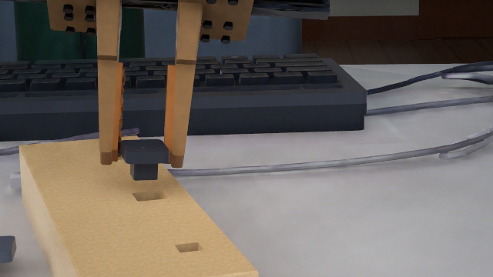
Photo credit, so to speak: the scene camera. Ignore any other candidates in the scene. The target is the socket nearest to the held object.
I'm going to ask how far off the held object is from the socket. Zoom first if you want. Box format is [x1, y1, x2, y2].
[80, 120, 180, 220]
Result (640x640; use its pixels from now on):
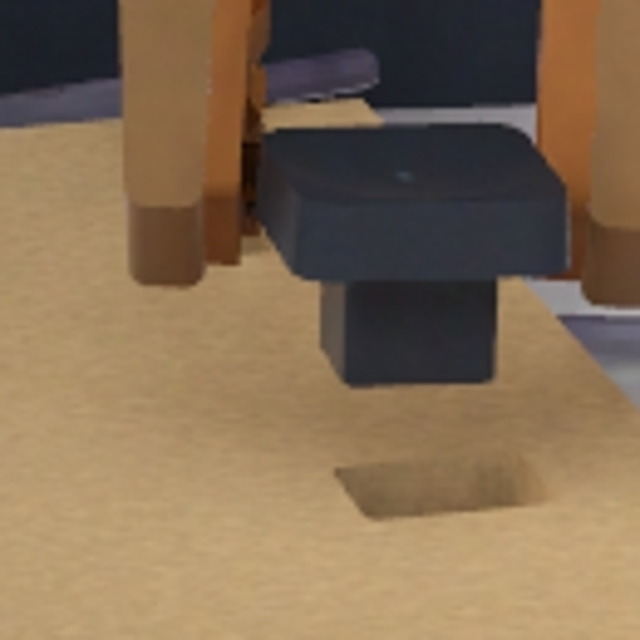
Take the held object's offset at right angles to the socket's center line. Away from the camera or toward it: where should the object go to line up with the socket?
Away from it
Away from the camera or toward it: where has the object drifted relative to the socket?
Toward it
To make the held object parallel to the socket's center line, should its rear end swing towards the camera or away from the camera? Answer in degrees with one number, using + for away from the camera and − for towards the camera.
+2
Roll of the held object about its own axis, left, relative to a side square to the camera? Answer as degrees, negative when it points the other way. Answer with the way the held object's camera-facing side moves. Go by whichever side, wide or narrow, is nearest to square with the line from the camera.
-12
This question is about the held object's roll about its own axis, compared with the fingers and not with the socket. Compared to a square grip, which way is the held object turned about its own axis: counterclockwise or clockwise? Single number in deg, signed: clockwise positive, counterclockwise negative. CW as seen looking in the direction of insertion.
-12
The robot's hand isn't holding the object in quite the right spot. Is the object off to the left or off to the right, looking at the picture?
It's off to the left.
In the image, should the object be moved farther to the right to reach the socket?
Yes
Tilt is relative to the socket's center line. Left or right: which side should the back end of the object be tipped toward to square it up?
Left
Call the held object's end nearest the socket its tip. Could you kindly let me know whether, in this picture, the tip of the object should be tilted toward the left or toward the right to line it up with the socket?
The tip should be tilted toward the right.
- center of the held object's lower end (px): (406, 361)
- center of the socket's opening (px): (443, 485)
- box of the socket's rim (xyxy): [329, 450, 560, 521]
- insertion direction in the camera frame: [0.01, 0.97, 0.24]
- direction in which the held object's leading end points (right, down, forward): [-0.05, 0.96, 0.27]
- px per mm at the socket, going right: 17.9
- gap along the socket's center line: 7.8 mm
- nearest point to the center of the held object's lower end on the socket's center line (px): (438, 352)
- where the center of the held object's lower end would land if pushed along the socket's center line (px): (411, 495)
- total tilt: 4°
